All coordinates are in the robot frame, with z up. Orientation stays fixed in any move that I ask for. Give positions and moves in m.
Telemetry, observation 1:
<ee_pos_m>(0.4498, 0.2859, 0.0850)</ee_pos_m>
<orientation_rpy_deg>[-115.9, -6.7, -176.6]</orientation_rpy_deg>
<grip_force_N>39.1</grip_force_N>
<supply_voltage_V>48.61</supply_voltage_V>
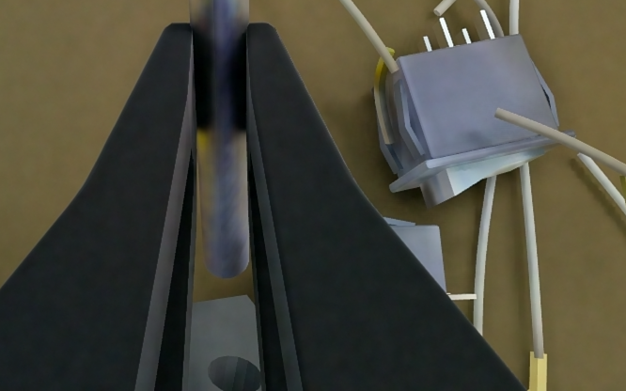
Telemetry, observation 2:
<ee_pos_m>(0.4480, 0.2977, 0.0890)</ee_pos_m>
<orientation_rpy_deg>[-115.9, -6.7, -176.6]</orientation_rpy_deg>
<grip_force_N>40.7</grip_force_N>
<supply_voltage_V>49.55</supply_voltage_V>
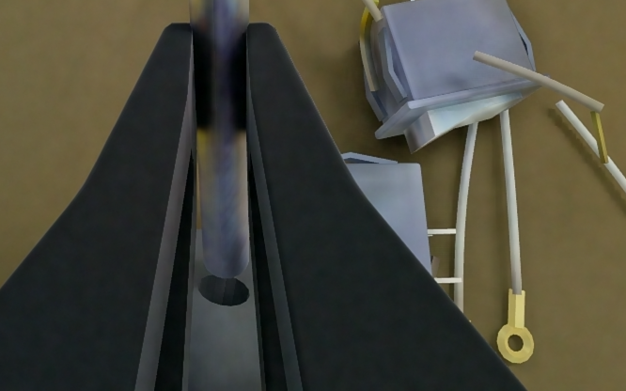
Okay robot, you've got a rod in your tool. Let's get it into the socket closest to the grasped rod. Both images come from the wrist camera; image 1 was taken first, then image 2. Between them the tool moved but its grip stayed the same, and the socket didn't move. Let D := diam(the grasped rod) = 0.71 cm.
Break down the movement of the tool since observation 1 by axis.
(-0.0018, 0.0118, 0.0040)
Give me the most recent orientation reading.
[-115.9, -6.7, -176.6]
